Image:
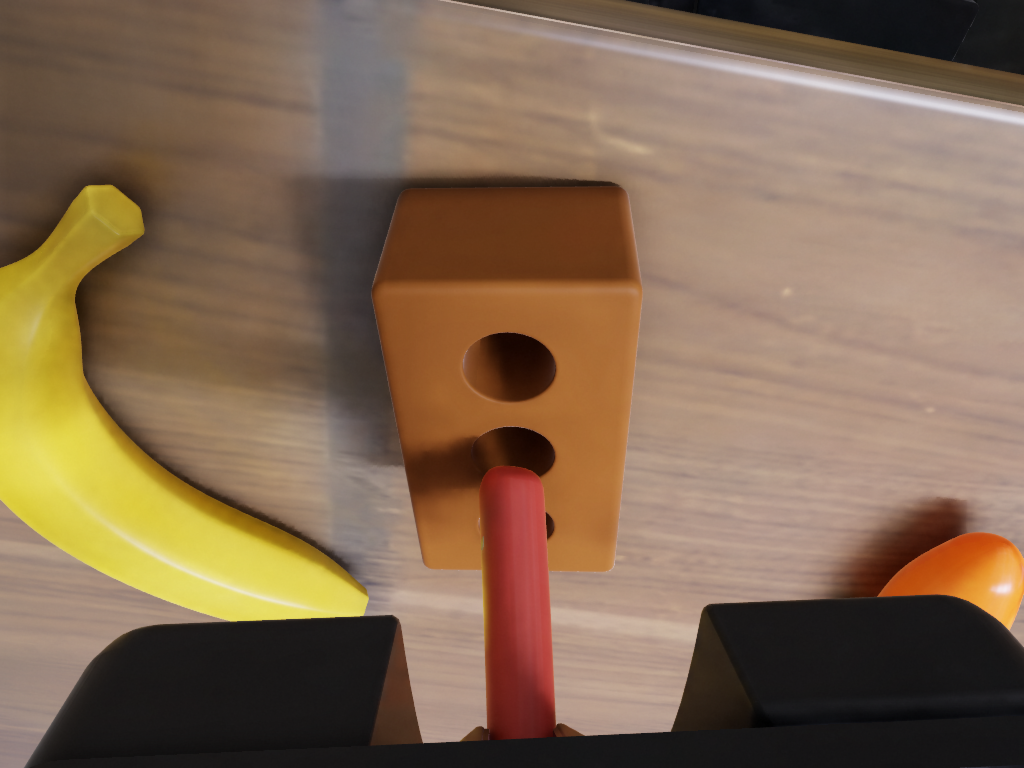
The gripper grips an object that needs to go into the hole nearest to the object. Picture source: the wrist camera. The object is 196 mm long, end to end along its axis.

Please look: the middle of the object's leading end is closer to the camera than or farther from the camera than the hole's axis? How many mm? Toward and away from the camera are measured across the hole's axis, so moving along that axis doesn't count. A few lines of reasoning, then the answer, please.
Leading end at (510, 471), hole at (512, 455)
Gap along the axis ≈ 4.8 mm
Pushed straight in, it lands at (511, 456)
Its miss has a component of 0.3 px farther from the camera
Scale that way ≈ 2.81 px/mm
Offset = 0.3 / 2.81 = 0.1 mm
Answer: 0.1 mm farther
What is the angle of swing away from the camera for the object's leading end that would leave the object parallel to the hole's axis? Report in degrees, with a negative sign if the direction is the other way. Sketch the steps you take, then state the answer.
If it were straight, the object would be seen about 49° from end-on
It's seen about 64° from end-on
Its back end leans 64 - 49 = 15° farther from the camera, so its leading end points closer to the camera
Answer: 15
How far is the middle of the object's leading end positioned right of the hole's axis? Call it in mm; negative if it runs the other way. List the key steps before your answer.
Leading end at (510, 471), hole at (512, 455)
Gap along the axis ≈ 4.8 mm
Pushed straight in, it lands at (511, 456)
Its miss has a component of 1.6 px left
Scale that way ≈ 4.17 px/mm
Offset = 1.6 / 4.17 = 0.4 mm
Answer: -0.4
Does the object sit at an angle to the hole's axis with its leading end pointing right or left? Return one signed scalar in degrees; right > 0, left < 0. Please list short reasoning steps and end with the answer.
Leading end at (510, 471)
50 mm back along its center line: (501, 697)
If it were straight, that would be at (499, 674)
The difference has a component of 2.9 px right
At about 5.18 px/mm, that's 2.9 / 5.18 = 0.6 mm
Its back end leans asin(0.6 / 50) = 1° that way, so its leading end points left
Answer: -1
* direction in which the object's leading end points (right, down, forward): [0.03, -0.84, 0.54]
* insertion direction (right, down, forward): [0.04, -0.67, 0.74]
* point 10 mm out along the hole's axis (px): (511, 488)
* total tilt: 15°
